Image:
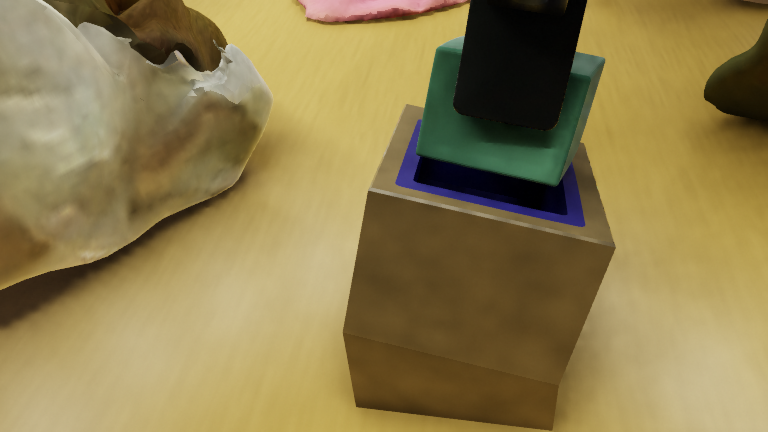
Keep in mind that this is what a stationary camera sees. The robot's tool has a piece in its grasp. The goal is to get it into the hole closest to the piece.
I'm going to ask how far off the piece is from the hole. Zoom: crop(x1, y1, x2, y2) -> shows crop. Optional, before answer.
crop(360, 50, 640, 330)
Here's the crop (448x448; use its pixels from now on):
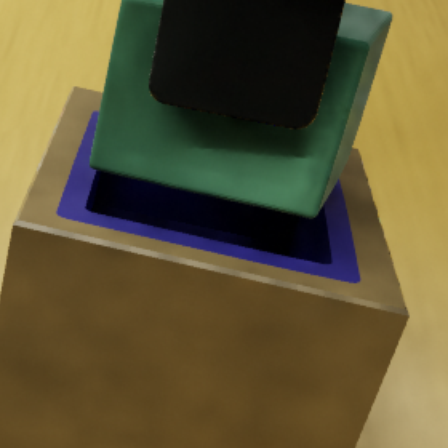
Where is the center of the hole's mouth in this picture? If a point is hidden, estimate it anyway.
[211, 185]
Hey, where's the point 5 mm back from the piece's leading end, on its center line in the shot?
[231, 136]
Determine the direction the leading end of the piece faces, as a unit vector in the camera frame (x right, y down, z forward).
[-0.14, 0.90, 0.42]
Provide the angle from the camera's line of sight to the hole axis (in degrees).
67
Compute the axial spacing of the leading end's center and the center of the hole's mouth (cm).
0.3
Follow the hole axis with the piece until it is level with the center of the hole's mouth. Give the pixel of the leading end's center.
[219, 184]
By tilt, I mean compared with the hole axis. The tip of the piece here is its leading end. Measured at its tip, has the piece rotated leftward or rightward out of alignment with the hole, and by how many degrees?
Rightward, 3°
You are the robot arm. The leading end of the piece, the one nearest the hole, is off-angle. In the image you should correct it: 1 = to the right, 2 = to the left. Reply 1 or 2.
2
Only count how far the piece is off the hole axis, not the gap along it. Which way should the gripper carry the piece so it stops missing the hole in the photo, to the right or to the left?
It should carry it to the left.
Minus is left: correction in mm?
-1 mm
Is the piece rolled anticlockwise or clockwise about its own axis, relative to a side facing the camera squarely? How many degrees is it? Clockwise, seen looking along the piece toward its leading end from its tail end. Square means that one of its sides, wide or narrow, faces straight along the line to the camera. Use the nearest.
9° clockwise
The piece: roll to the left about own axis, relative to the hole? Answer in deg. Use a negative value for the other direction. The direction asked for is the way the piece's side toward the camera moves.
14
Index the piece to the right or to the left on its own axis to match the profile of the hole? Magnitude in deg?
14° right
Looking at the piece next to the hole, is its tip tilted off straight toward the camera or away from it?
Its tip is tilted off toward the camera.
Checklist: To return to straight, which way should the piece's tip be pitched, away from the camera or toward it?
The tip should be pitched 4° away from the camera.
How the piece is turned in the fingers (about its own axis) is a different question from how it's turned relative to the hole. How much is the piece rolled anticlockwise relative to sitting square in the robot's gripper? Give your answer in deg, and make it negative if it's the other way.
-8
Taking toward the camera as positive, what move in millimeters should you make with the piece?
1 mm
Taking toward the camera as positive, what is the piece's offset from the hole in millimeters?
-1 mm
